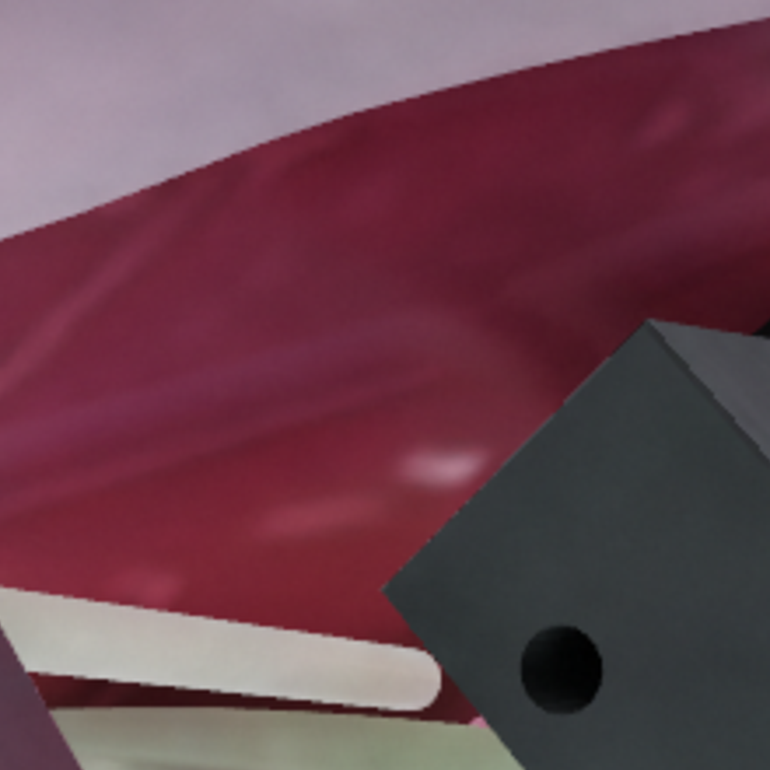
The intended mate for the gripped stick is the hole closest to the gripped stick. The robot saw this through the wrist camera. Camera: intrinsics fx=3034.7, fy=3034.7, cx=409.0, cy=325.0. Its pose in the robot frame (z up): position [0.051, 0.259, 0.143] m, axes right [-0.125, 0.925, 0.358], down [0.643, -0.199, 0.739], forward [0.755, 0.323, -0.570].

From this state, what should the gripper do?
Tilt the gripped stick's tail end 5° toward the bottom of the picture and 3° to the far side, pivoting on its leading end. Shift the gripped stick 1.9 mm to the near side. Then slide it straight in.
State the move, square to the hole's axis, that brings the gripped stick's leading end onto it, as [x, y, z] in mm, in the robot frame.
[-0.9, 1.3, 1.2]
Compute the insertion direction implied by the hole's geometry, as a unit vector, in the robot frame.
[0.65, 0.69, -0.30]
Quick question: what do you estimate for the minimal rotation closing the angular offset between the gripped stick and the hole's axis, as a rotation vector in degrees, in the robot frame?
[-1, 3, 5]
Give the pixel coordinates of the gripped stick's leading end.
(415, 680)
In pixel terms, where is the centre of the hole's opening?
(561, 670)
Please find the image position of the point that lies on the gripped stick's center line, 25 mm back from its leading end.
(250, 659)
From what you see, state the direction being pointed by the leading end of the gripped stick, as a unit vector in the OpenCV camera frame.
[0.41, 0.16, 0.90]
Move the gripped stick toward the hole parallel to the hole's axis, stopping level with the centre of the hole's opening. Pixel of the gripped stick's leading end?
(537, 668)
